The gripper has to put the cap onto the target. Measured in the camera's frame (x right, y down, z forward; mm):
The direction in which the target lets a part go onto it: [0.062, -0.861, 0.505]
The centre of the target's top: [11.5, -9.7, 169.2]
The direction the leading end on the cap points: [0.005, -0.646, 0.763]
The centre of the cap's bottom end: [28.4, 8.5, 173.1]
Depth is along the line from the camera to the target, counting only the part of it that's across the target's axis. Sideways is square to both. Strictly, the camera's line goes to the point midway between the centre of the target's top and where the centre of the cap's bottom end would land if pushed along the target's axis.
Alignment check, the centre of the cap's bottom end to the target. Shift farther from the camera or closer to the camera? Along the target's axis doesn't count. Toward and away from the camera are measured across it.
Closer

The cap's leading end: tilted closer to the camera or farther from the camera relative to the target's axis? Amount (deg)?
Farther, 19 deg

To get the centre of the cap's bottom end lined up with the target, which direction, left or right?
Left

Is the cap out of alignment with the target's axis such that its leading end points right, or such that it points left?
Left
